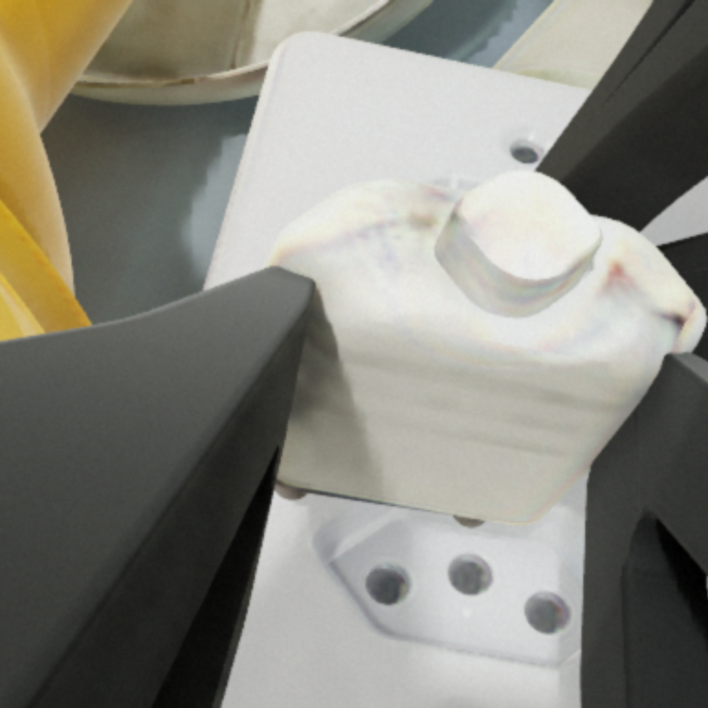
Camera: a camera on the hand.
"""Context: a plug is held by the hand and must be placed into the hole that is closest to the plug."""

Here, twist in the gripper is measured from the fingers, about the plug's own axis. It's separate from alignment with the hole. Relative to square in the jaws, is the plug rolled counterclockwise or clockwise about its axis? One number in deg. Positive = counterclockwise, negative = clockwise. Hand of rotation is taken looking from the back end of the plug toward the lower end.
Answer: 3
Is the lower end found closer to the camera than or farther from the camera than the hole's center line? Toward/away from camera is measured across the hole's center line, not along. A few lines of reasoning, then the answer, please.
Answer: Lower end at [380, 498], hole at [480, 569]
Gap along the axis ≈ 4.2 mm
Pushed straight in, it lands at [375, 514]
Its miss has a component of 11.3 px farther from the camera
Scale that way ≈ 8.11 px/mm
Offset = 11.3 / 8.11 = 1.4 mm
Answer: farther
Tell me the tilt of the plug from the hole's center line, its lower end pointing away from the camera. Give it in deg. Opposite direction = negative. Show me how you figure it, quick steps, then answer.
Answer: Lower end at [380, 498]
50 mm back along its center line: [491, 292]
If it were straight, that would be at [463, 207]
The difference has a component of 64.1 px closer to the camera
At about 10.62 px/mm, that's 64.1 / 10.62 = 6.0 mm
Its back end leans asin(6.0 / 50) = 7° that way, so its lower end points farther from the camera
Answer: 7
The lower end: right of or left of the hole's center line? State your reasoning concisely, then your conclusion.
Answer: Lower end at [380, 498], hole at [480, 569]
Gap along the axis ≈ 4.2 mm
Pushed straight in, it lands at [375, 514]
Its miss has a component of 117.6 px left
Scale that way ≈ 8.9 px/mm
Offset = 117.6 / 8.9 = 13.2 mm
Answer: left
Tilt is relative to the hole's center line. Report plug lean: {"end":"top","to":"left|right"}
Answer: {"end":"top","to":"right"}
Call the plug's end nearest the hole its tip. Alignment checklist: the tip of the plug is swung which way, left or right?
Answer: left
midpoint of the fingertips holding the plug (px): [460, 374]
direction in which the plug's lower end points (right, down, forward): [-0.20, 0.40, 0.90]
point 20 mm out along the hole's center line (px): [520, 490]
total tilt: 9°
